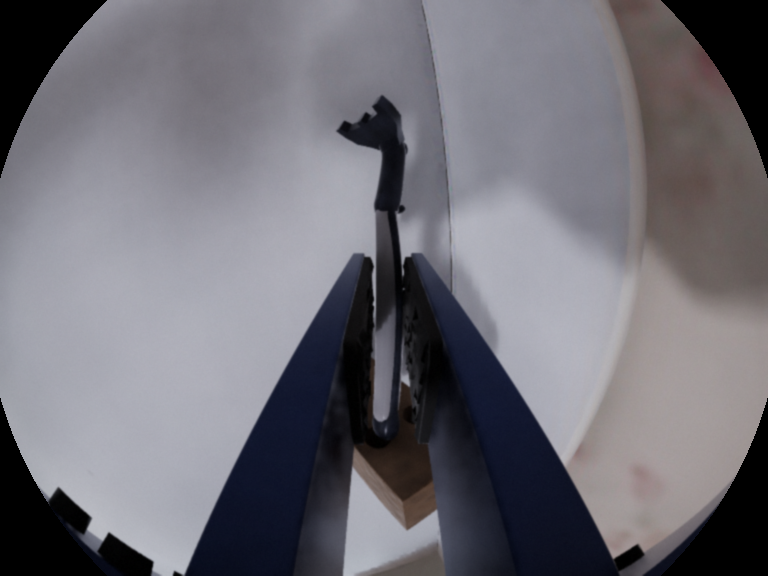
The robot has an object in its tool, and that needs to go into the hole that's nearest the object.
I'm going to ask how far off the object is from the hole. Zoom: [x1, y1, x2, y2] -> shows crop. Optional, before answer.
[330, 350, 450, 470]
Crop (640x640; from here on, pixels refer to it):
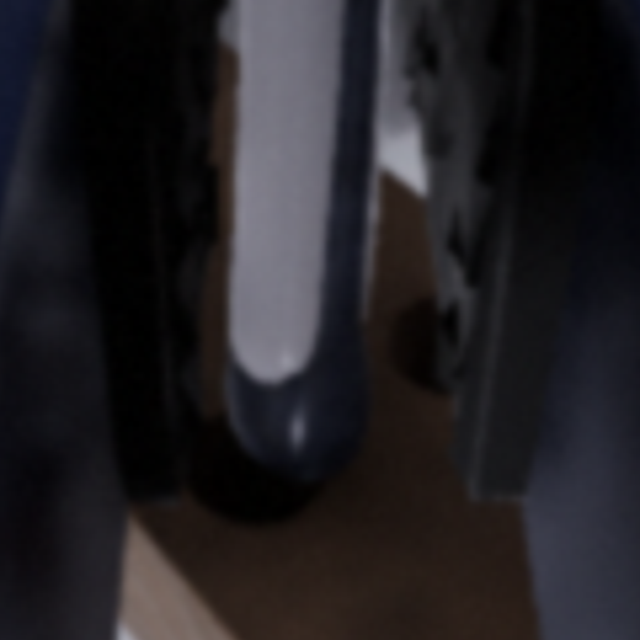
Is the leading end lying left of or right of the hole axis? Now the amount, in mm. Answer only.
right, 3.5 mm
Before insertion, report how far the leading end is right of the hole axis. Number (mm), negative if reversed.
3.5
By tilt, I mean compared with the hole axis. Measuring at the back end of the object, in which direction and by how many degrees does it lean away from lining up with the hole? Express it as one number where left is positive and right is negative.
-8°
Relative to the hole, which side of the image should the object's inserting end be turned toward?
Right
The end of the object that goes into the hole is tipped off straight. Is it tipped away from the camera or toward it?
toward
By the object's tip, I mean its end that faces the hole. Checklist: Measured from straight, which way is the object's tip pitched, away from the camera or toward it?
The tip is pitched 12° toward the camera.
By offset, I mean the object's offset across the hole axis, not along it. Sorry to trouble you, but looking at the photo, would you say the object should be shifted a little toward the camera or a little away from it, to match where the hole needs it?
away
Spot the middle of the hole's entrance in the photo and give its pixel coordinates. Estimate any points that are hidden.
(252, 464)
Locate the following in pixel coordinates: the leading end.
(299, 450)
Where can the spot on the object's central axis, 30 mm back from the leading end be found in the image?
(302, 79)
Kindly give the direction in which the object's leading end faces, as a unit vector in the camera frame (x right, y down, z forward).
[0.00, 0.99, 0.13]
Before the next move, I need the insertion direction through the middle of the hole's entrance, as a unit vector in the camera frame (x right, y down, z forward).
[0.11, 0.93, 0.35]
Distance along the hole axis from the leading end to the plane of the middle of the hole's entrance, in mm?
1.8 mm
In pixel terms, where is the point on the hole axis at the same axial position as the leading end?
(249, 449)
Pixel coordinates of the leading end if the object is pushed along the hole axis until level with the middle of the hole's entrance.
(301, 465)
